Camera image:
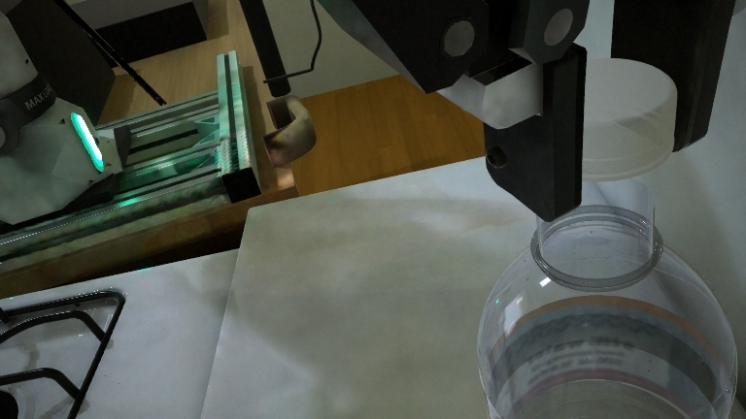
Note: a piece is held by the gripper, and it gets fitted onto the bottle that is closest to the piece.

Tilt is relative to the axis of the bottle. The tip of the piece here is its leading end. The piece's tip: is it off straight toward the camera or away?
Away, by 2°.

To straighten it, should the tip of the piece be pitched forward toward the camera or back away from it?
The tip should be pitched forward toward the camera.

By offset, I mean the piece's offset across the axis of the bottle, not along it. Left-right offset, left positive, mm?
-1.4 mm

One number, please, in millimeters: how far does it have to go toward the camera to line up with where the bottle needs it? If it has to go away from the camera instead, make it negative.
+1.0 mm

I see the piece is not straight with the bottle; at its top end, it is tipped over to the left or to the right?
It is tipped to the right.

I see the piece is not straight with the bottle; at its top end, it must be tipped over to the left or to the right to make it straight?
It must be tipped to the left.

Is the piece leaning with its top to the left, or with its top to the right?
Top to the right
